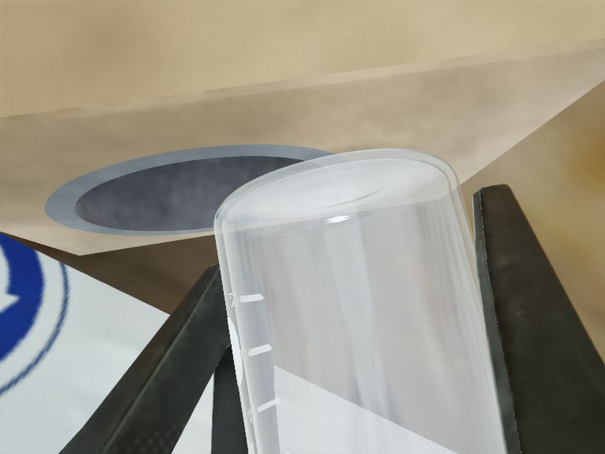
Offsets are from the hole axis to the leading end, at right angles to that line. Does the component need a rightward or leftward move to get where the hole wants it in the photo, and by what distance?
Leftward, 20.4 mm
